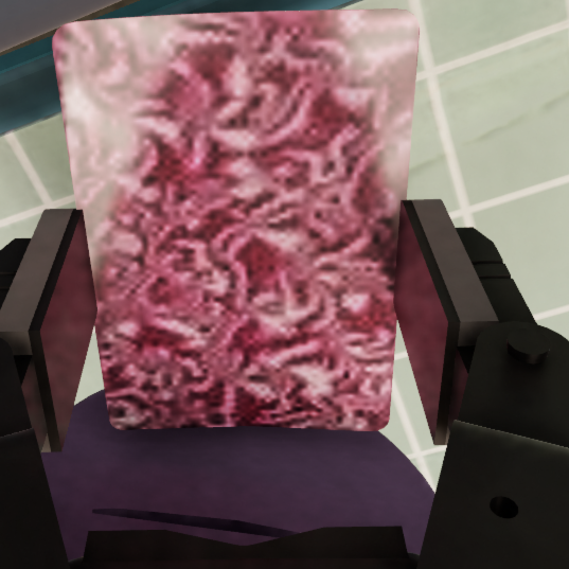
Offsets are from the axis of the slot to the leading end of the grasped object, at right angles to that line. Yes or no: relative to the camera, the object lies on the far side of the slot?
Yes
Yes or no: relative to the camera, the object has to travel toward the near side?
Yes
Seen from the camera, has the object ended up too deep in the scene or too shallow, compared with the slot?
Too deep
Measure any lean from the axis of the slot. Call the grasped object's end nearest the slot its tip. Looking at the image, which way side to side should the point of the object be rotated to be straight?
Left
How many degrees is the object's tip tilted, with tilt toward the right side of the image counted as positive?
11°
